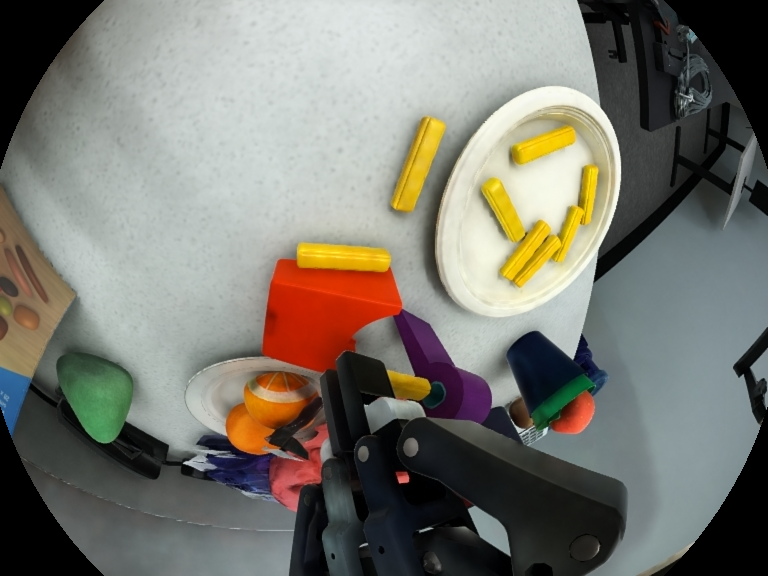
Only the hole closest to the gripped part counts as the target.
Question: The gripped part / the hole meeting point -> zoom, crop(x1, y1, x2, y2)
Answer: crop(360, 340, 460, 440)
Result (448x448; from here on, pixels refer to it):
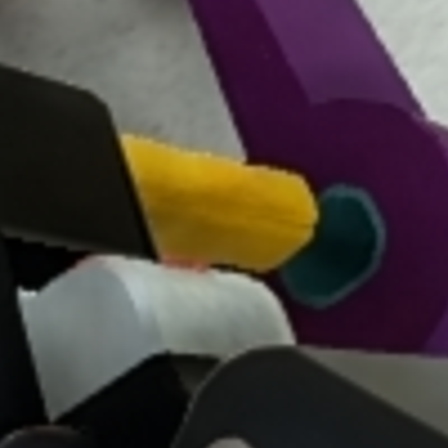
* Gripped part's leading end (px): x=284, y=223
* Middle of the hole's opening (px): x=329, y=246
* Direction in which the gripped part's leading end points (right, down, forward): [0.73, 0.37, 0.57]
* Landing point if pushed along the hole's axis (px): x=321, y=232
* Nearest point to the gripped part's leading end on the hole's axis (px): x=292, y=238
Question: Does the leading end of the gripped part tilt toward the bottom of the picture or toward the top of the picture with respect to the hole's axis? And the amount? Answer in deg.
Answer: Up, 2.5 deg
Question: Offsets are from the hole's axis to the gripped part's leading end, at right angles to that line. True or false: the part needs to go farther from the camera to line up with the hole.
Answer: False
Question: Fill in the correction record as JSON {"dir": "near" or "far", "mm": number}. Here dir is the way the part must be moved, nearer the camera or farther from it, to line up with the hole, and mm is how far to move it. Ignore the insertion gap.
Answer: {"dir": "near", "mm": 1.7}
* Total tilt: 3.6 deg
